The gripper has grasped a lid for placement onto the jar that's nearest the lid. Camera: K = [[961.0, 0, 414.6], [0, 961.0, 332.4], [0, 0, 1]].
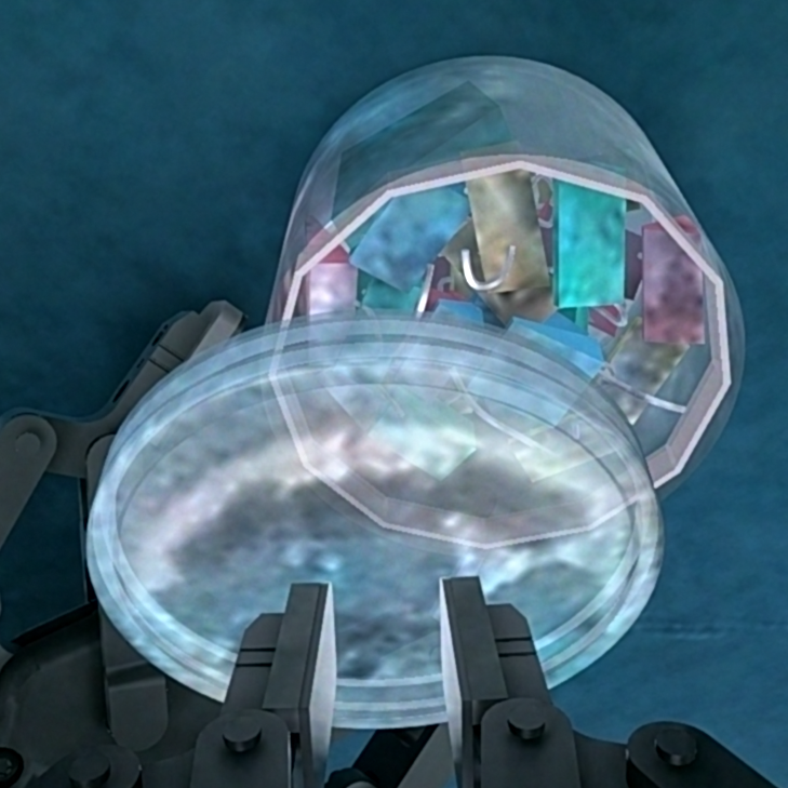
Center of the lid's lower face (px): (378, 524)
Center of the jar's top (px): (501, 379)
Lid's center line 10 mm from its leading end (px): (378, 567)
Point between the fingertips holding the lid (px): (387, 648)
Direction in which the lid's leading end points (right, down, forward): [-0.03, -0.62, 0.78]
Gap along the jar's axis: 25.9 mm
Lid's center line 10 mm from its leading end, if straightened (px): (377, 563)
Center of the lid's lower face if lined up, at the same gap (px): (513, 461)
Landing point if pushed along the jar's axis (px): (381, 439)

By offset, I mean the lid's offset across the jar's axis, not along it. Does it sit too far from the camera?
Yes.

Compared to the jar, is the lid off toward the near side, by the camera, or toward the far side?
Toward the far side, 13.7 mm.

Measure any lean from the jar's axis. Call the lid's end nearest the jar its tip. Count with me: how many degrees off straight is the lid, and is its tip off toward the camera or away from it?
6.6 degrees, toward the camera.

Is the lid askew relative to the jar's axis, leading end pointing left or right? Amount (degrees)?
Left, 1.0°

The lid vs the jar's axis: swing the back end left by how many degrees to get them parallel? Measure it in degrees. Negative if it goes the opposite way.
1.0
